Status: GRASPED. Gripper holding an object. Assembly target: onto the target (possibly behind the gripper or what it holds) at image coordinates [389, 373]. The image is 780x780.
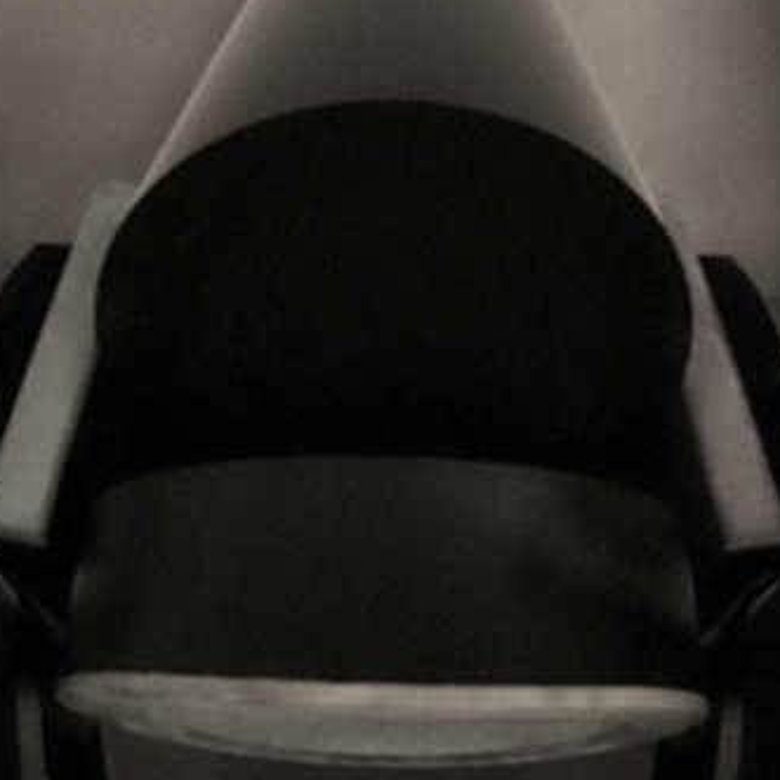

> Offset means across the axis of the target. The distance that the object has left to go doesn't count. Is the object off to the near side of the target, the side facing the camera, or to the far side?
far

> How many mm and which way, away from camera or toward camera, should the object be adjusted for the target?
13 mm toward the camera.

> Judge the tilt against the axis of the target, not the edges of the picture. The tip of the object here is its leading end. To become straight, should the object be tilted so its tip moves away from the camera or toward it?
It should be tilted so its tip moves away from the camera.

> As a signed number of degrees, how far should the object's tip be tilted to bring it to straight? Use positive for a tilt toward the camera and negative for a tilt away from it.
-18°

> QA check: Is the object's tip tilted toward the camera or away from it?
The tip is tilted 18° toward the camera.
